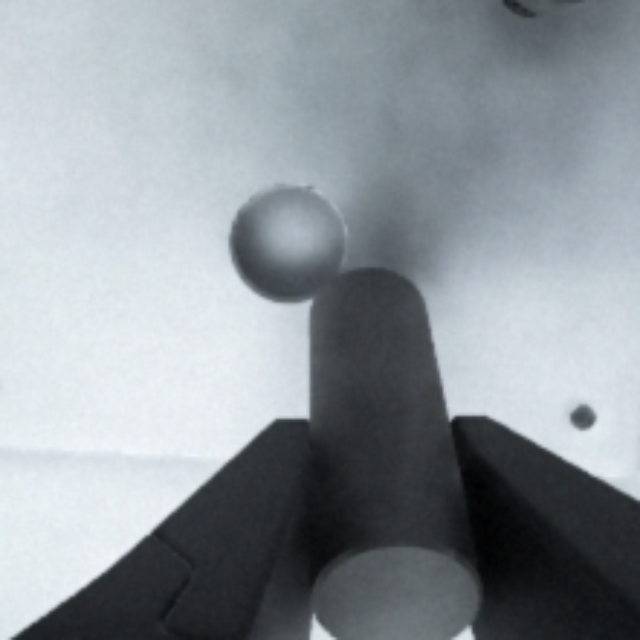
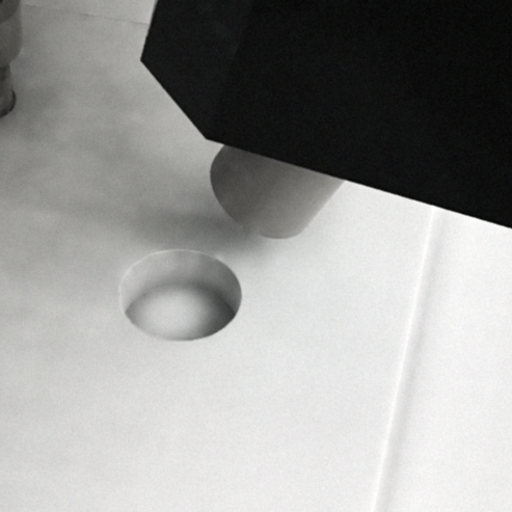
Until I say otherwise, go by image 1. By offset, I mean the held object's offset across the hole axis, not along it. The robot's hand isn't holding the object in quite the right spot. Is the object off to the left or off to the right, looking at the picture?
It's off to the right.
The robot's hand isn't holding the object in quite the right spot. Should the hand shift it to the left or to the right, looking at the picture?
It should shift it to the left.
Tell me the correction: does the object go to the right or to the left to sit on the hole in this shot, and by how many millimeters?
To the left, 10.8 millimeters
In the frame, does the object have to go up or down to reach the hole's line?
It has to go up in the frame.
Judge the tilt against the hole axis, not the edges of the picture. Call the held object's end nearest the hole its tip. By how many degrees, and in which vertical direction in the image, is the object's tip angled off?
25° up
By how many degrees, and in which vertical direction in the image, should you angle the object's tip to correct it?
25° down
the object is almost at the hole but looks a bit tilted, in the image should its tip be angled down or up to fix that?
its tip should be angled down.
